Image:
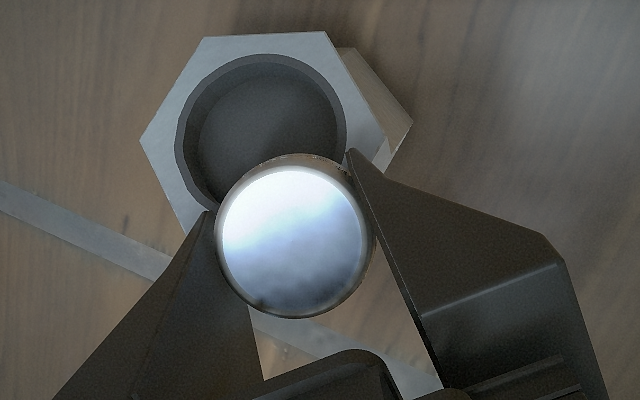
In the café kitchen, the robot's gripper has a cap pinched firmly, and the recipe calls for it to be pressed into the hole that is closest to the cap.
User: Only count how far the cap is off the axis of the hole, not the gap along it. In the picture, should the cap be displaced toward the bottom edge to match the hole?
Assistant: No

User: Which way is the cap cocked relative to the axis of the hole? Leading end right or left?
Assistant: left

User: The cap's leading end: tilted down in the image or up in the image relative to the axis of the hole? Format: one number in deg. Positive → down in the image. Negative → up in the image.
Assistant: -14

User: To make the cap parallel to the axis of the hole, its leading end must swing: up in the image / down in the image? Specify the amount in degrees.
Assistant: down, 14°

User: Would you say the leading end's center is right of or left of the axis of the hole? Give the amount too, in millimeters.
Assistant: right, 13.6 mm

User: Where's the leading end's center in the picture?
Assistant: (300, 230)

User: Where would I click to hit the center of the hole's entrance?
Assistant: (258, 137)

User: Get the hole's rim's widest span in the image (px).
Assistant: 159 px

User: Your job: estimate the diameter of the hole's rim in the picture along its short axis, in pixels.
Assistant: 147 px

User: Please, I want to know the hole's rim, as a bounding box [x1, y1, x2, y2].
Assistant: [182, 62, 337, 215]

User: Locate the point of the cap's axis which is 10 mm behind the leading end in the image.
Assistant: (295, 236)

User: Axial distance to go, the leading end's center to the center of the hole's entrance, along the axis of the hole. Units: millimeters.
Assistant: 7.8 mm

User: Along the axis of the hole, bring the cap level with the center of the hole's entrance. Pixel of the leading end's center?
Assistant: (305, 234)
